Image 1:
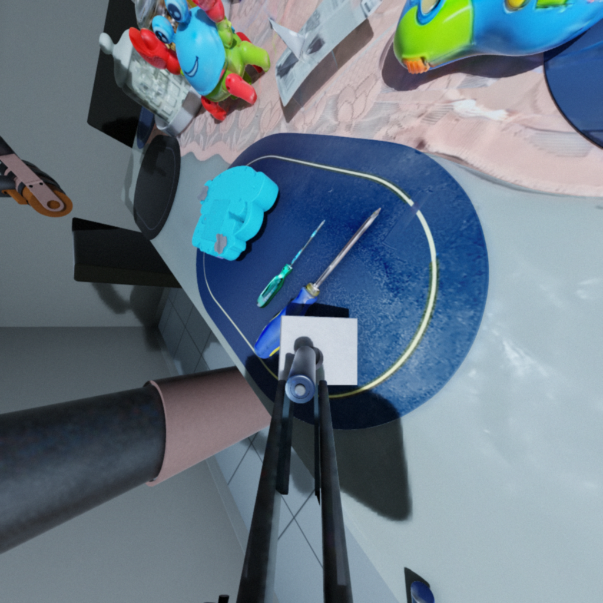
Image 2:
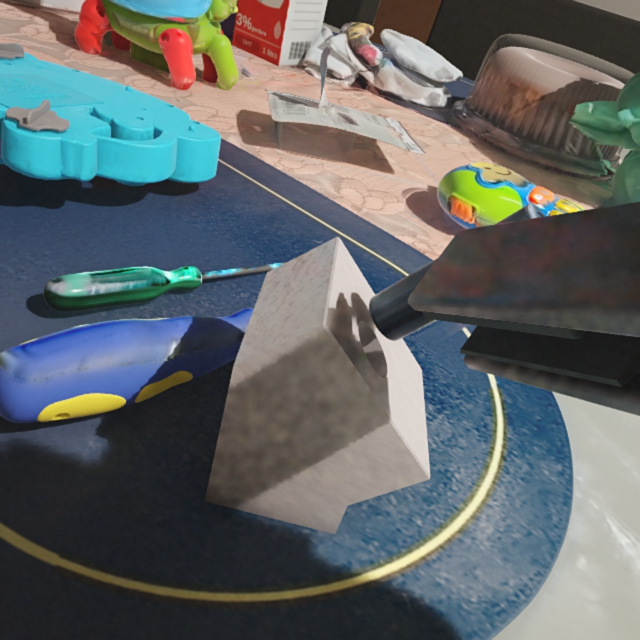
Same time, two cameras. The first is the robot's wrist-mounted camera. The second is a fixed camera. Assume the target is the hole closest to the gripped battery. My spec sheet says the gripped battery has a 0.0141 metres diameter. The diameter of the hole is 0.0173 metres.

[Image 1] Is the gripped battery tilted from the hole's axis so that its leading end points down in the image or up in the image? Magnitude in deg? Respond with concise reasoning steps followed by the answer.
Leading end at (305, 355)
50 mm back along its center line: (299, 390)
If it were straight, that would be at (321, 372)
The difference has a component of 17.8 px down in the image
At about 2.27 px/mm, that's 17.8 / 2.27 = 7.8 mm
Its rear end leans asin(7.8 / 50) = 9° that way, so its leading end points up in the image
Final answer: Up, 9°
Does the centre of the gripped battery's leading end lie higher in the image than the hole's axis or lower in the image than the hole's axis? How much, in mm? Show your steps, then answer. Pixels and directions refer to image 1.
Leading end at (305, 355), hole at (311, 358)
Gap along the axis ≈ 6.4 mm
Pushed straight in, it lands at (304, 354)
Its miss has a component of 4.6 px up in the image
Scale that way ≈ 1.4 px/mm
Offset = 4.6 / 1.4 = 3.3 mm
Final answer: Higher, 3.3 mm
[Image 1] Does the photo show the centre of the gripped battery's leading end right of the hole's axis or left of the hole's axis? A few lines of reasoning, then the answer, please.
Leading end at (305, 355), hole at (311, 358)
Gap along the axis ≈ 6.4 mm
Pushed straight in, it lands at (304, 354)
Its miss has a component of 7.6 px left
Scale that way ≈ 1.35 px/mm
Offset = 7.6 / 1.35 = 5.6 mm
Final answer: Left
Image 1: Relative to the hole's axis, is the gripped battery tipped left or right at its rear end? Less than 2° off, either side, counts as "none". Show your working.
Leading end at (305, 355)
50 mm back along its center line: (299, 390)
If it were straight, that would be at (321, 372)
The difference has a component of 21.1 px left
At about 2.16 px/mm, that's 21.1 / 2.16 = 9.8 mm
Its rear end leans asin(9.8 / 50) = 11° that way, so its leading end points right
Final answer: Left
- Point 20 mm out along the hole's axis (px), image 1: (317, 364)
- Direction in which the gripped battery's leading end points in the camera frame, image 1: [0.07, -0.05, 1.00]
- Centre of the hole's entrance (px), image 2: (373, 349)
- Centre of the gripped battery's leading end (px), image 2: (384, 319)
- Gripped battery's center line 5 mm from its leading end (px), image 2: (398, 311)
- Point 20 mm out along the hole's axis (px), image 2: (438, 321)
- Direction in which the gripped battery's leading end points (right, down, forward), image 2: [-0.71, 0.43, 0.56]
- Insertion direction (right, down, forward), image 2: [-0.85, 0.39, 0.35]
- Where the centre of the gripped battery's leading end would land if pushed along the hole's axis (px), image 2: (363, 327)
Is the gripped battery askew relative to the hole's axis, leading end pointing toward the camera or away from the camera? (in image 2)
Away
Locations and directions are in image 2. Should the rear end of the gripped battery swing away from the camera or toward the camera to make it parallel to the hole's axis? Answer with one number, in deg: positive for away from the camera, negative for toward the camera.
+14
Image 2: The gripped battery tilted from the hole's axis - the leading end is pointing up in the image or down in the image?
Down
